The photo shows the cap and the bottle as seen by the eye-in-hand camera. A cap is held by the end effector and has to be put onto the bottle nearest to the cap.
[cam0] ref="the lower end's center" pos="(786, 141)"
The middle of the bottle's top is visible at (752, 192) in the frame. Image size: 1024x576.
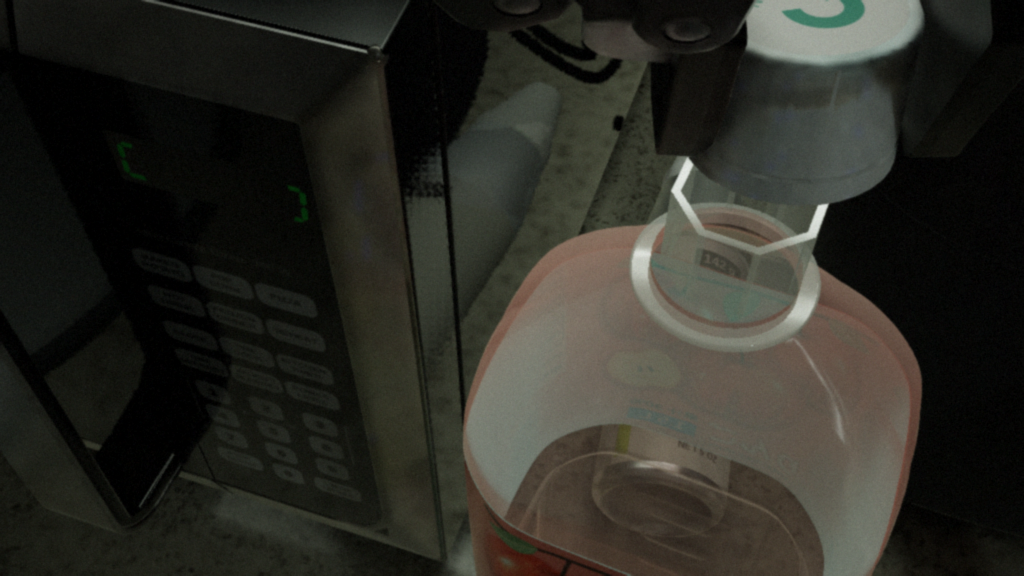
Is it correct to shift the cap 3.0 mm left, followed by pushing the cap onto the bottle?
No. Tilt the cap's top 5° right and 8° closer to the camera, pivoting on its lower end. Then make that move, and slide it straight on.
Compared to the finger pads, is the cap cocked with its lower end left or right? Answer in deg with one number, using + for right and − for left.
0
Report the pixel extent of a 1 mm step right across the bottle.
6.4
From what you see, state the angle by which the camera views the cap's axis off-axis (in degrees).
54°
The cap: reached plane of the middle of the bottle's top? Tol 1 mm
No
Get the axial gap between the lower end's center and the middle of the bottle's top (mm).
12.7 mm
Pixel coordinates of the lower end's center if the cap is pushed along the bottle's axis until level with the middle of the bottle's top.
(770, 198)
